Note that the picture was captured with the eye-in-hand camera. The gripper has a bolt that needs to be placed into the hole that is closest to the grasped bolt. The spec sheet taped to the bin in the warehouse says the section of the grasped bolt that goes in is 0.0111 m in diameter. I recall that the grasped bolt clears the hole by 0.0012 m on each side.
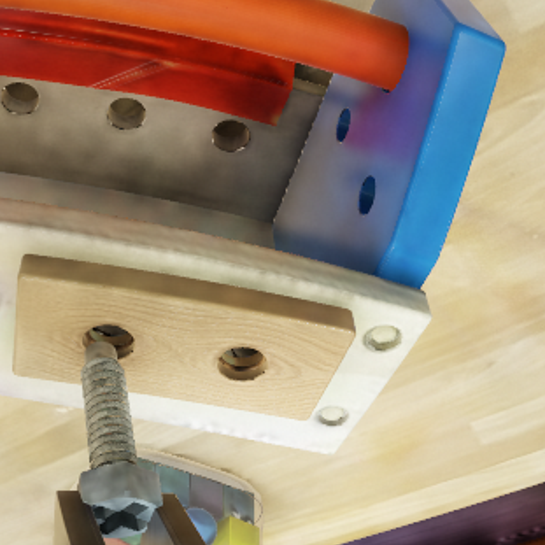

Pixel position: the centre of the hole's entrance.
x=108, y=343
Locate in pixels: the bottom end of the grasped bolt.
x=99, y=350
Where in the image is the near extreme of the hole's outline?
x=110, y=325
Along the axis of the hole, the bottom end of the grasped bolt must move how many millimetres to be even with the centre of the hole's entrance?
2.4 mm
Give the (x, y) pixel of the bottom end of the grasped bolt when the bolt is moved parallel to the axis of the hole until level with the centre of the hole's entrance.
x=100, y=344
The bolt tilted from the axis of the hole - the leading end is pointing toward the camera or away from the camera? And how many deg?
away, 1°
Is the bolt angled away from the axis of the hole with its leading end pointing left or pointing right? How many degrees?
left, 10°
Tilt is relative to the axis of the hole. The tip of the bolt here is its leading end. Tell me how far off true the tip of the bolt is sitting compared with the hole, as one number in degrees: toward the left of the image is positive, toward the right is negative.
10°
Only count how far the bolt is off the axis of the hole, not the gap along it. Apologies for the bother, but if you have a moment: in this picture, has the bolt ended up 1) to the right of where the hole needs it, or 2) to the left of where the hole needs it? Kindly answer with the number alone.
2
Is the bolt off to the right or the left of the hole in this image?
The left
